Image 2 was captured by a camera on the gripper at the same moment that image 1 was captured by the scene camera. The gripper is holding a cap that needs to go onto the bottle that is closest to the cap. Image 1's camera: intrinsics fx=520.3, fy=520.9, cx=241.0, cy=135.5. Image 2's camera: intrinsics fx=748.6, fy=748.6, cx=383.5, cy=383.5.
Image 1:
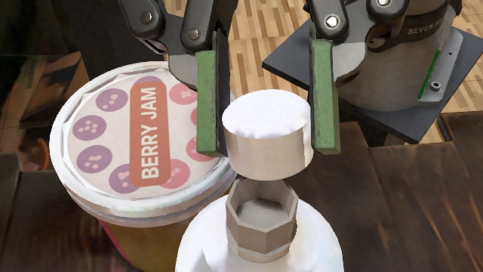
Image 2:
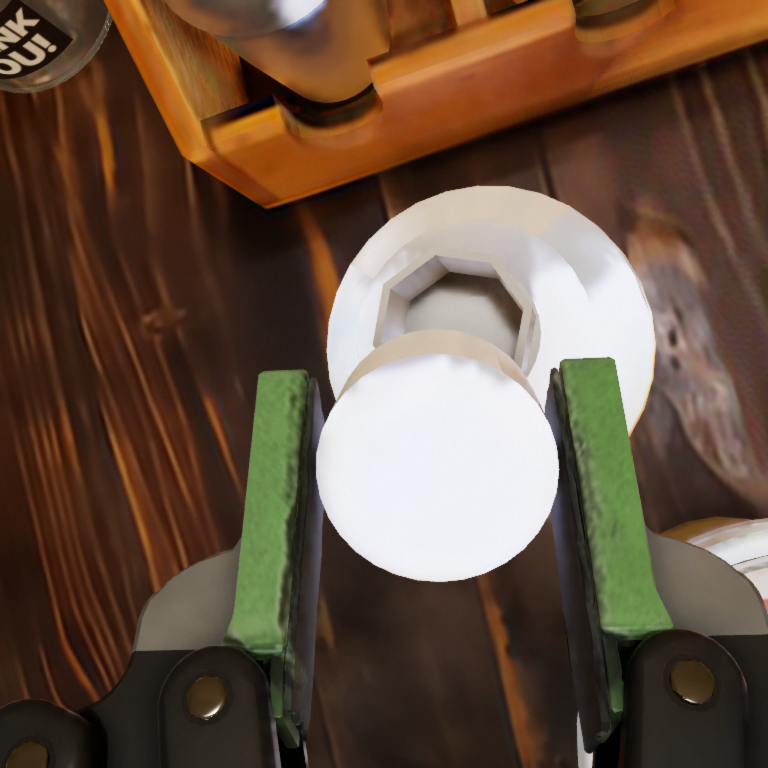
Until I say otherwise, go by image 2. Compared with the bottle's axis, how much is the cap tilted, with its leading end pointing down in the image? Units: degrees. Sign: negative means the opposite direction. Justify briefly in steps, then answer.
Leading end at [436, 430]
20 mm back along its center line: [435, 476]
If it were straight, that would be at [412, 437]
The difference has a component of 39.6 px down in the image
At about 7.48 px/mm, that's 39.6 / 7.48 = 5.3 mm
Its back end leans asin(5.3 / 20) = 15° that way, so its leading end points up in the image
=> -15
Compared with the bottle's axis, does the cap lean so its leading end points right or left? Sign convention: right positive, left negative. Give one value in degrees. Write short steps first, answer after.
Leading end at [436, 430]
20 mm back along its center line: [435, 476]
If it were straight, that would be at [412, 437]
The difference has a component of 21.7 px right
At about 7.36 px/mm, that's 21.7 / 7.36 = 2.9 mm
Its back end leans asin(2.9 / 20) = 8° that way, so its leading end points left
=> -8
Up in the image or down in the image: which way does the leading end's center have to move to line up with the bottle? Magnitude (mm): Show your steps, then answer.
Leading end at [436, 430], bottle at [450, 326]
Gap along the axis ≈ 6.5 mm
Pushed straight on, it lands at [443, 429]
Its miss has a component of 102.6 px down in the image
Scale that way ≈ 5.94 px/mm
Offset = 102.6 / 5.94 = 17.3 mm
=> 17.3 mm up
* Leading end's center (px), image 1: [270, 153]
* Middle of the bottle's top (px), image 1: [262, 199]
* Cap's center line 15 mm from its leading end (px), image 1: [267, 121]
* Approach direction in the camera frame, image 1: [0.01, 0.64, 0.77]
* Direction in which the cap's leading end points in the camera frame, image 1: [0.12, 0.82, 0.55]
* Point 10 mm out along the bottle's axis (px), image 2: [441, 320]
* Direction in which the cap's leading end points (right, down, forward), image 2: [0.08, -0.25, 0.97]
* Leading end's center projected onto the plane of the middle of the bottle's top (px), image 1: [270, 163]
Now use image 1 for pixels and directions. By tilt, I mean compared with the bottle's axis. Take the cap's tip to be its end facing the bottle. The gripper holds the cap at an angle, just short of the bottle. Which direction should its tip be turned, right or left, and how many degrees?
Left, 7 degrees
